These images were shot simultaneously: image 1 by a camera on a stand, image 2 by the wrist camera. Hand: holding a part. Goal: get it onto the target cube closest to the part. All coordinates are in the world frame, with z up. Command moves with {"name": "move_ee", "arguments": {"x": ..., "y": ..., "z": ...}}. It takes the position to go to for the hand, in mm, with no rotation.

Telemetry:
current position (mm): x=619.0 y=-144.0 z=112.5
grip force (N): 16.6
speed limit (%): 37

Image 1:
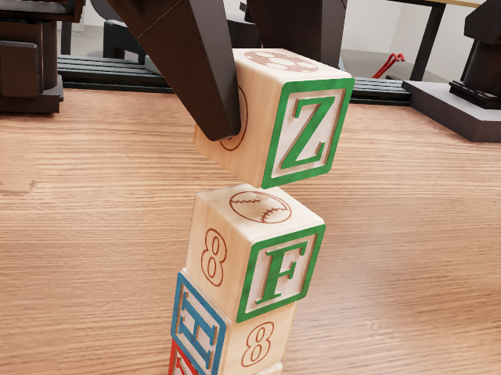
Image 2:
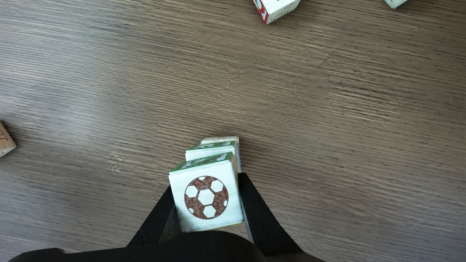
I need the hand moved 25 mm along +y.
{"name": "move_ee", "arguments": {"x": 619.0, "y": -119.0, "z": 112.5}}
